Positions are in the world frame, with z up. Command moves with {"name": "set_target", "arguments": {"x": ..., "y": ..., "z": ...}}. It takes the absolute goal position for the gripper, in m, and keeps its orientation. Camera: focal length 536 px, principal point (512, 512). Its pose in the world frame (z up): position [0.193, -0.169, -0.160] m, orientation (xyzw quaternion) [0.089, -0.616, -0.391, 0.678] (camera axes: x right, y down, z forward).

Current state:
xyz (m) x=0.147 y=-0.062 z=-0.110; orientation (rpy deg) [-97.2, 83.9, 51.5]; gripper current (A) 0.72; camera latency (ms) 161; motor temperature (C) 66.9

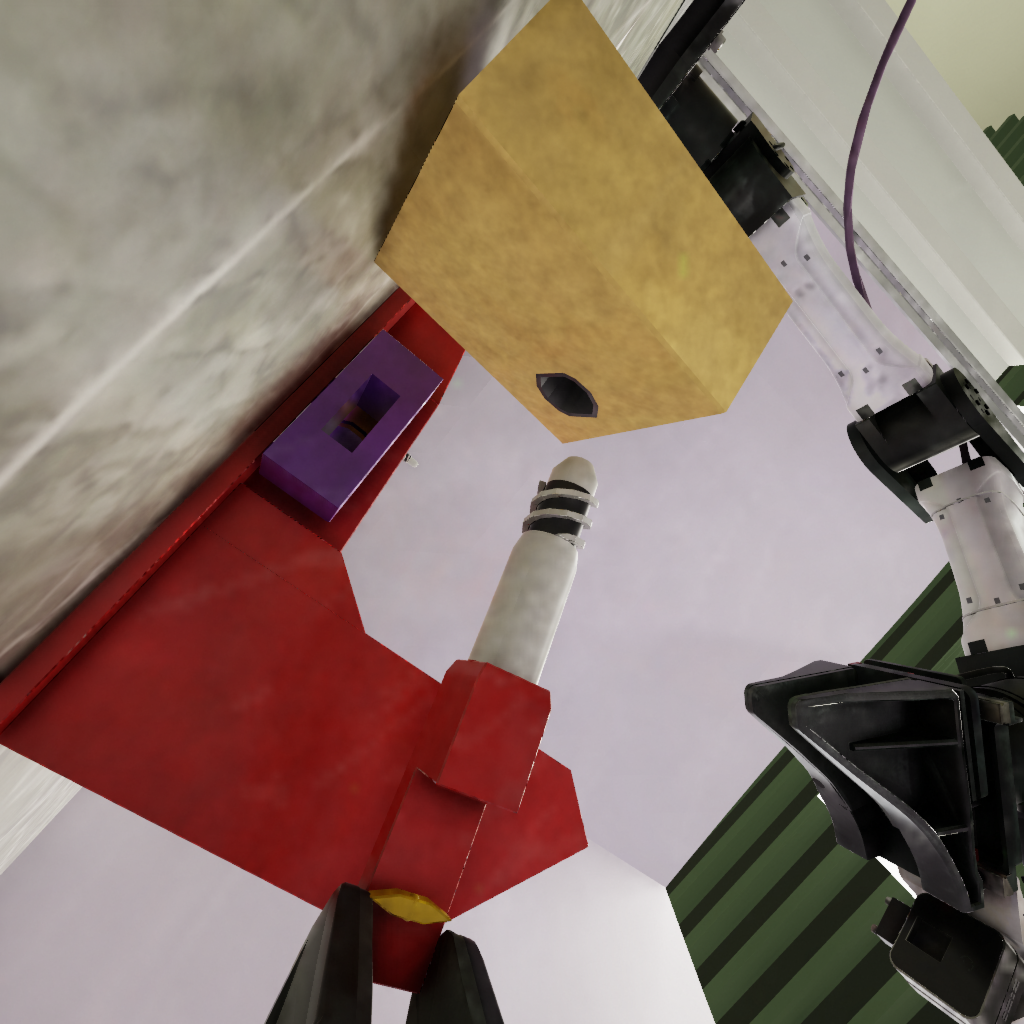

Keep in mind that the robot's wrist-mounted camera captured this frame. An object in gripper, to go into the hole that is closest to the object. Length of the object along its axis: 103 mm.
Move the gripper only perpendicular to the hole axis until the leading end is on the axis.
{"name": "set_target", "arguments": {"x": 0.139, "y": -0.056, "z": -0.120}}
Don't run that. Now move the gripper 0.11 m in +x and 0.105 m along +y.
{"name": "set_target", "arguments": {"x": 0.257, "y": 0.043, "z": -0.110}}
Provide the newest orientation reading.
[-97.2, 83.9, 51.5]
